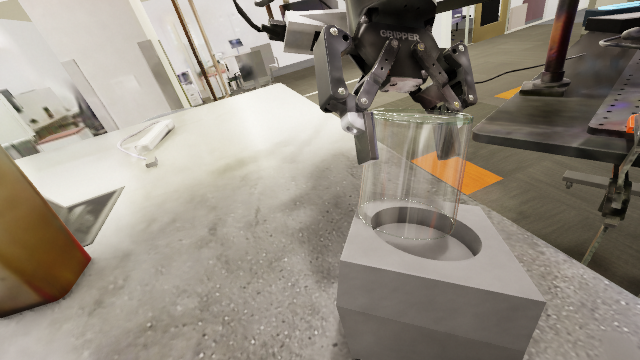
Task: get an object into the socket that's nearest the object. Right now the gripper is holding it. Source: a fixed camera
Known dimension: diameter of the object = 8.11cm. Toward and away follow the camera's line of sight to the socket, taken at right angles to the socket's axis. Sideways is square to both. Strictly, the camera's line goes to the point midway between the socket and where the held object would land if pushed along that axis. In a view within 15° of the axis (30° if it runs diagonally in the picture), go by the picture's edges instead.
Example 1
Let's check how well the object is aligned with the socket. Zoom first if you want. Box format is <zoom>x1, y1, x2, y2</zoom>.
<zoom>260, 90, 520, 350</zoom>
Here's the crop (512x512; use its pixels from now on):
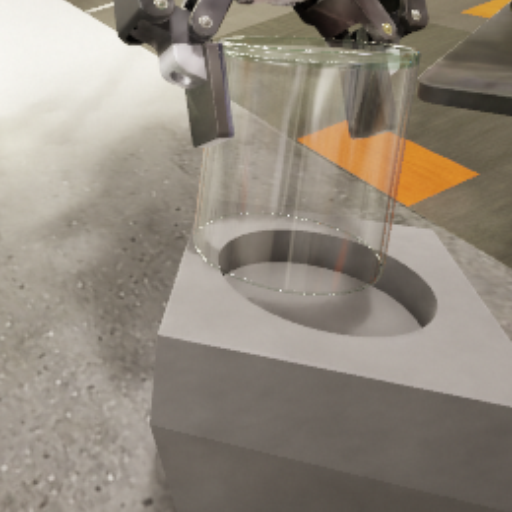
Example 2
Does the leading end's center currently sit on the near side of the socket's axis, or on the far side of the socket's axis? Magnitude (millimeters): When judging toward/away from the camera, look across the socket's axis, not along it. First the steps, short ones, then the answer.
Leading end at [283, 249], socket at [321, 273]
Gap along the axis ≈ 0.7 mm
Pushed straight in, it lands at [283, 250]
Its miss has a component of 13.9 px to the far side
Scale that way ≈ 1.02 px/mm
Offset = 13.9 / 1.02 = 13.6 mm
Answer: 13.6 mm to the far side
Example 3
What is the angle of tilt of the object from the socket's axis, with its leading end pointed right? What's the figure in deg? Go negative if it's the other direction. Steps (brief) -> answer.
Leading end at [283, 249]
50 mm back along its center line: [299, 141]
If it were straight, that would be at [302, 142]
The difference has a component of 3.0 px left
At about 2.52 px/mm, that's 3.0 / 2.52 = 1.2 mm
Its back end leans asin(1.2 / 50) = 1° that way, so its leading end points right
Answer: 1
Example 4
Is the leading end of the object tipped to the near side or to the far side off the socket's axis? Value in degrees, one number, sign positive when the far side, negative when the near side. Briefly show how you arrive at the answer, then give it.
If it were straight, the object would be seen about 65° from end-on
It's seen about 65° from end-on
Its back end leans 65 - 65 = 0°
Answer: 0
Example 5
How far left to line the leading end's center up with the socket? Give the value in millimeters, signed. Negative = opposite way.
-16.8
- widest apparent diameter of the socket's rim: 225 px
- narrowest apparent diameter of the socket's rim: 95 px
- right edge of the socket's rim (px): [437, 299]
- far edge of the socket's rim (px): [325, 234]
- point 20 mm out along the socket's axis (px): [330, 229]
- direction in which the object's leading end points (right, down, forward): [-0.03, 0.95, 0.32]
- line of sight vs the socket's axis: 63 deg
